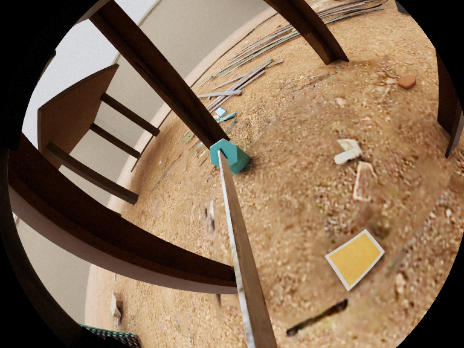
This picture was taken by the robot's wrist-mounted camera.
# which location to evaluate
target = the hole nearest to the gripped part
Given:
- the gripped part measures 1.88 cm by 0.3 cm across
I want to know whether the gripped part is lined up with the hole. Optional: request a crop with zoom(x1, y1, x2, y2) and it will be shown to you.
zoom(170, 110, 270, 210)
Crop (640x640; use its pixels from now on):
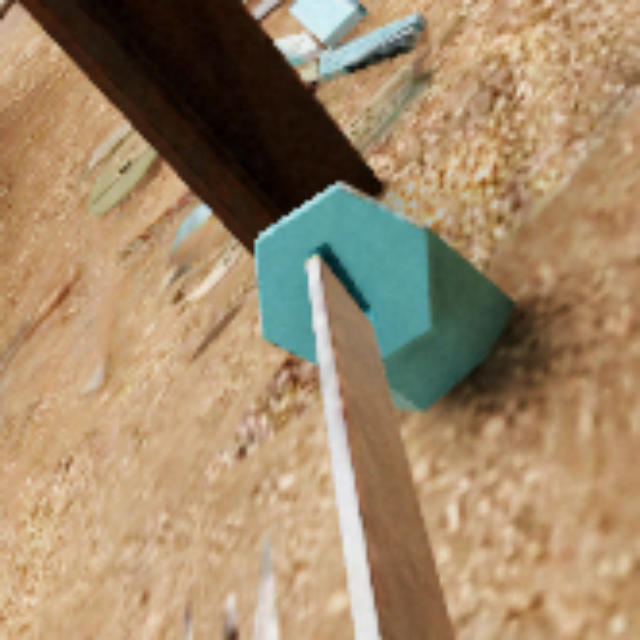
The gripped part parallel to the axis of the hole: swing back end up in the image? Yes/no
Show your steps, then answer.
Leading end at (339, 294)
50 mm back along its center line: (362, 407)
If it were straight, that would be at (331, 351)
The difference has a component of 58.0 px down in the image
At about 6.51 px/mm, that's 58.0 / 6.51 = 8.9 mm
Its back end leans asin(8.9 / 50) = 10° that way, so its leading end points up in the image
=> yes
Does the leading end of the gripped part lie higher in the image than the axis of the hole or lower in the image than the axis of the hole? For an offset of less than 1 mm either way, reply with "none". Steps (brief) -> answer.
Leading end at (339, 294), hole at (343, 285)
Gap along the axis ≈ 28.4 mm
Pushed straight in, it lands at (343, 272)
Its miss has a component of 12.8 px up in the image
Scale that way ≈ 4.47 px/mm
Offset = 12.8 / 4.47 = 2.9 mm
=> higher
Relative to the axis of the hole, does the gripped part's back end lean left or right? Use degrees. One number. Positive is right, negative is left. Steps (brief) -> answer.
Leading end at (339, 294)
50 mm back along its center line: (362, 407)
If it were straight, that would be at (331, 351)
The difference has a component of 30.6 px right
At about 6.71 px/mm, that's 30.6 / 6.71 = 4.6 mm
Its back end leans asin(4.6 / 50) = 5° that way, so its leading end points left
=> 5
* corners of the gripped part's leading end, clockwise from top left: (305, 262), (317, 253), (373, 326), (361, 334)
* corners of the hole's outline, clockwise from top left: (308, 253), (326, 241), (378, 318), (360, 329)
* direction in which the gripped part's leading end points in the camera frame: [-0.12, -0.44, 0.89]
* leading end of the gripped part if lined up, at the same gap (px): (340, 308)
